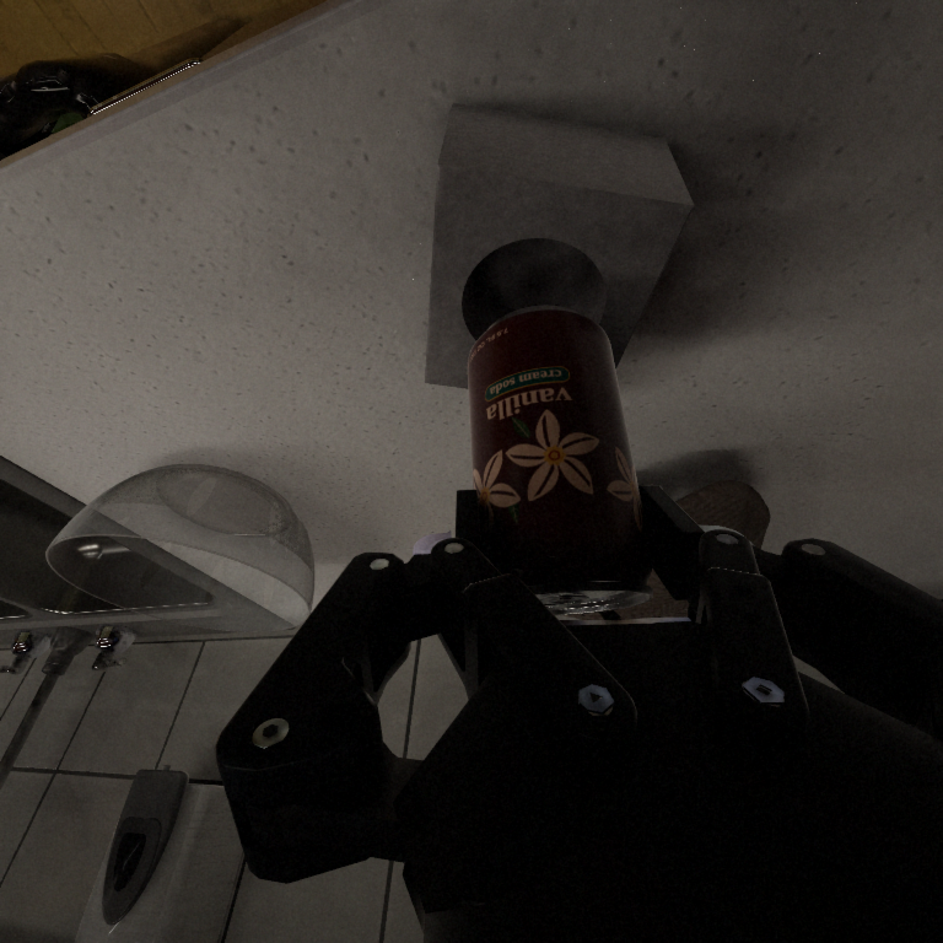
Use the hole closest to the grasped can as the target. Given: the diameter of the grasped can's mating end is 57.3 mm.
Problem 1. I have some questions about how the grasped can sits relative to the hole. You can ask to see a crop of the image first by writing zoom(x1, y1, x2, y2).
zoom(190, 170, 720, 700)
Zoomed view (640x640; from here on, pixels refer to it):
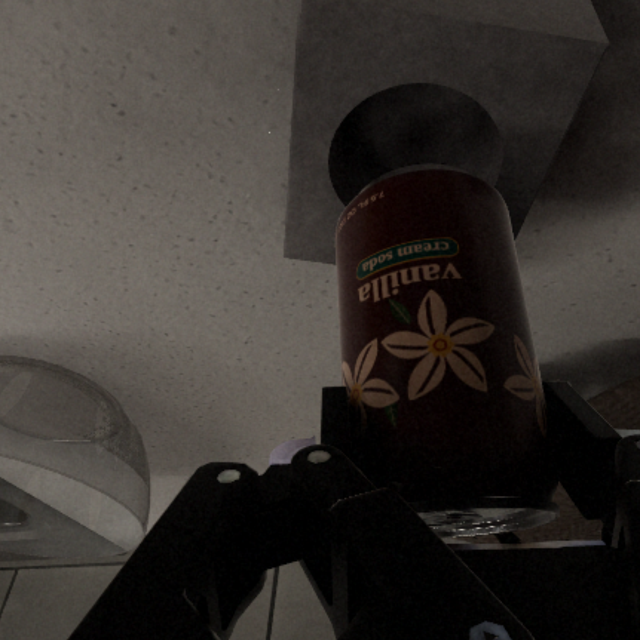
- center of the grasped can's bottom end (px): (418, 211)
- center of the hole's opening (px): (413, 167)
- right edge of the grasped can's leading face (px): (488, 203)
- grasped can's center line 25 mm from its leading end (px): (425, 273)
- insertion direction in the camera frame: [0.06, -0.80, 0.59]
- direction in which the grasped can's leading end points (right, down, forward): [-0.04, -0.91, 0.40]
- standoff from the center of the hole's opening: 11.3 mm
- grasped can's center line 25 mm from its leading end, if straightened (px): (419, 262)

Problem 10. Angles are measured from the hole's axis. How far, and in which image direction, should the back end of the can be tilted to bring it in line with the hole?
4° to the left

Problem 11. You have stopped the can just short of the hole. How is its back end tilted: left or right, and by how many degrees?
Right, 4°

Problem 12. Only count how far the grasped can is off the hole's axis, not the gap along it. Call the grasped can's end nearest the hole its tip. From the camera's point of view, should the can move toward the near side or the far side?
Toward the near side.

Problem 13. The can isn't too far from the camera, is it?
Yes, it is.

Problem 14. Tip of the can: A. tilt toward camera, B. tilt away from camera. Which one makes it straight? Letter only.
B

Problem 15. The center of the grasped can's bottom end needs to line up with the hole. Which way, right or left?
left

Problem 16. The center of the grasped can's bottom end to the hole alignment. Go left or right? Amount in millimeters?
1.1 mm left
